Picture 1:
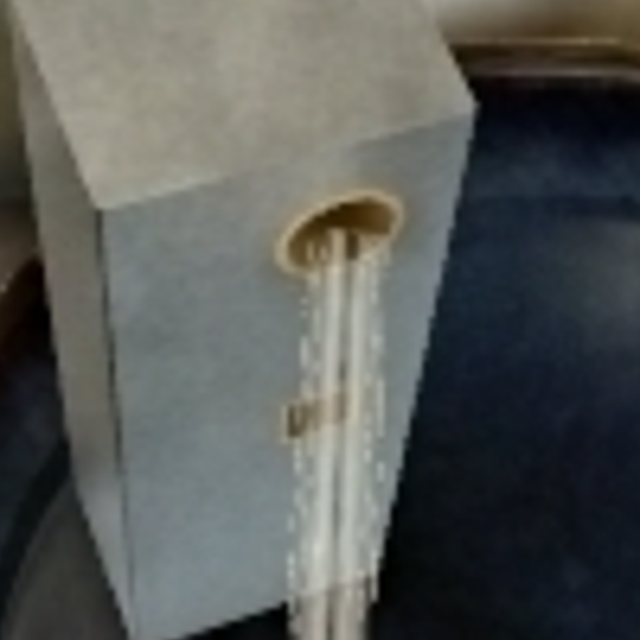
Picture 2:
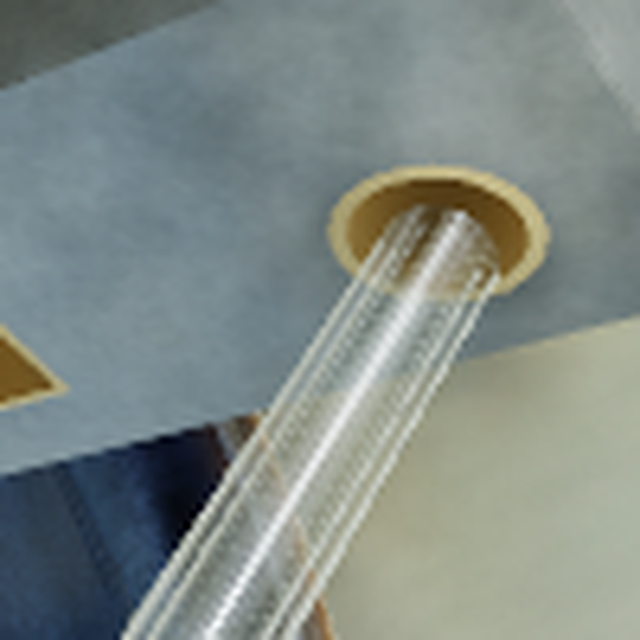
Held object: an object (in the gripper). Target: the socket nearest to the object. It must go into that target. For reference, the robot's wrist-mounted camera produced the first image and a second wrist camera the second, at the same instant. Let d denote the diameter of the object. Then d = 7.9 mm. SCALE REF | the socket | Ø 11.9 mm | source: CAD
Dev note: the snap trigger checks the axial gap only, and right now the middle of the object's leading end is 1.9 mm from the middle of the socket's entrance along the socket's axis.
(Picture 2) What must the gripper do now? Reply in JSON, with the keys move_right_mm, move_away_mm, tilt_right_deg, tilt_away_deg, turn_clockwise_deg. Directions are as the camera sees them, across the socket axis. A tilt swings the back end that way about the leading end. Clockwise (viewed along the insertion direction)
{"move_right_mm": -0.4, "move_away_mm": 0.2, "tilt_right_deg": 13, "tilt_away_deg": 20, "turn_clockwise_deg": 0}
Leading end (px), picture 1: (348, 247)
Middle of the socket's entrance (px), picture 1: (341, 235)
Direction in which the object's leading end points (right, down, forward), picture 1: [0.02, -0.90, 0.44]
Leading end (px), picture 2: (439, 258)
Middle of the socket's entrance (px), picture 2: (436, 237)
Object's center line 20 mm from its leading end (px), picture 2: (339, 423)
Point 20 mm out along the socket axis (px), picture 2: (403, 488)
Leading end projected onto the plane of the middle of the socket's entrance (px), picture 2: (442, 236)
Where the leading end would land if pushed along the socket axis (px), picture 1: (341, 232)

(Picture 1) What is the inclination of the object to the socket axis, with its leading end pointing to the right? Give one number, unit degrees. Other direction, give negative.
+23

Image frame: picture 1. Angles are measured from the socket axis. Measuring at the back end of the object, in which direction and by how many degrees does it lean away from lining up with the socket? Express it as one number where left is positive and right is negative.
+23°
